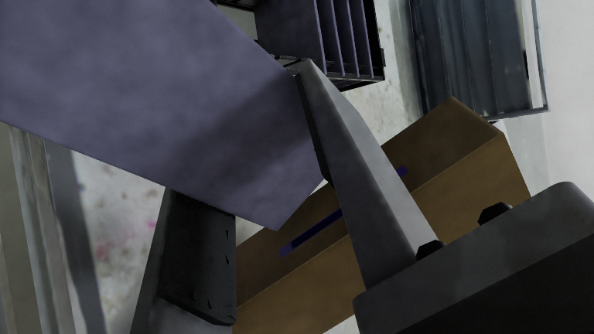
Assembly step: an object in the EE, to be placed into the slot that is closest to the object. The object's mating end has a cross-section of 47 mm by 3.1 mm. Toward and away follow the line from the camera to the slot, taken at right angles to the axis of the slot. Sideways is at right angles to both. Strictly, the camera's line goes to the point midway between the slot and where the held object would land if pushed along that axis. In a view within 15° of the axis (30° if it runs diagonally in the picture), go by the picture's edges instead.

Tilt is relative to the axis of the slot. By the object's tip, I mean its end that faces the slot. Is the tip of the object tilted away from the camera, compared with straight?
Yes

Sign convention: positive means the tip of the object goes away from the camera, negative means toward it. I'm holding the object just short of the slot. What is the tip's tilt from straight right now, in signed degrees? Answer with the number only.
14

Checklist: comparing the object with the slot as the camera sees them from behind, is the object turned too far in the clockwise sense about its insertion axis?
No

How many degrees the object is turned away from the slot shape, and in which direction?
9° counterclockwise

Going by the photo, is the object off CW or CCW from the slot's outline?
It's off 9° CCW.

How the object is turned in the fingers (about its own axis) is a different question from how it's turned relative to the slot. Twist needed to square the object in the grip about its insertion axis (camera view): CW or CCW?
CW

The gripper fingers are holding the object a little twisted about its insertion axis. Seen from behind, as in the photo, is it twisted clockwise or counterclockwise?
Counterclockwise

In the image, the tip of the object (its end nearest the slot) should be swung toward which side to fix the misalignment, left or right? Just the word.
left

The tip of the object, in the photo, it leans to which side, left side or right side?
right

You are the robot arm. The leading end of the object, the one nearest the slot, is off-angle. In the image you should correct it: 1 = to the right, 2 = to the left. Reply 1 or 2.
2
